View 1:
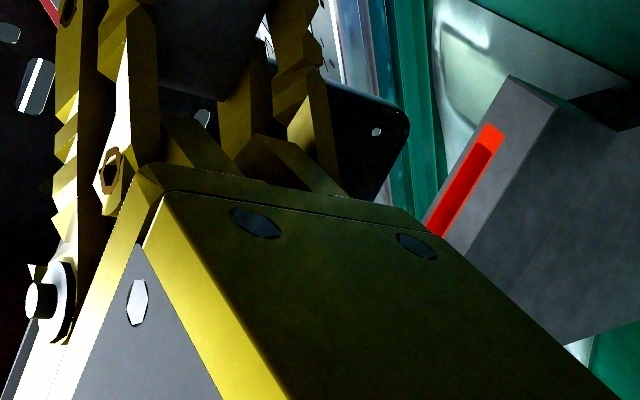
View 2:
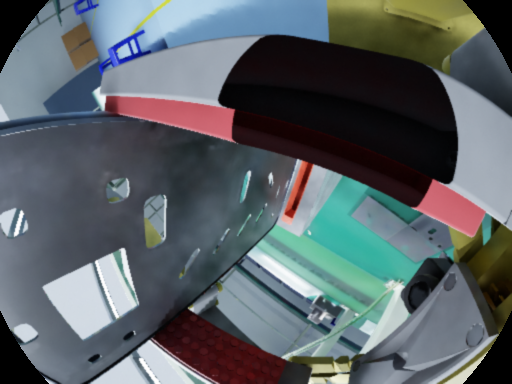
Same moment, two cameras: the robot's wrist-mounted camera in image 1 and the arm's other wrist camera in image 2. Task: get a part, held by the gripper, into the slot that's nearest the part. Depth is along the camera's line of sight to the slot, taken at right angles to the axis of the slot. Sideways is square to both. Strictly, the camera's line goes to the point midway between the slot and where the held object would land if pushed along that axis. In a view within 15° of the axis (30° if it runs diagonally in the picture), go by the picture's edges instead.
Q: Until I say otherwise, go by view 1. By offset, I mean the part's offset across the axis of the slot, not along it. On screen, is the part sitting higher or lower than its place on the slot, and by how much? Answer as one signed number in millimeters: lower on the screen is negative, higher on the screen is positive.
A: +3.9 mm
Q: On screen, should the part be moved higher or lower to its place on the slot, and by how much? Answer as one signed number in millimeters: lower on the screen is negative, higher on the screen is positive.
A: -3.9 mm
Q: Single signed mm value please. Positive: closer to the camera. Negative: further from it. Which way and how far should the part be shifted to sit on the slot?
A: 2.8
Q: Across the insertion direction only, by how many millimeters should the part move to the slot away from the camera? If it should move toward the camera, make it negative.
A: -2.8 mm
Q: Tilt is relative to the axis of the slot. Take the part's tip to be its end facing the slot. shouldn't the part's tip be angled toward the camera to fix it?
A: yes
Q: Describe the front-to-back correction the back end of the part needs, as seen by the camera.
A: Leaning away from the camera
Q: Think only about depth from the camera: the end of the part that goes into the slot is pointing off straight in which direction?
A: Away from the camera
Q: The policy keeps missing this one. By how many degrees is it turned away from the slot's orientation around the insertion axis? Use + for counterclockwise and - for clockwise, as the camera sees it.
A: 2°
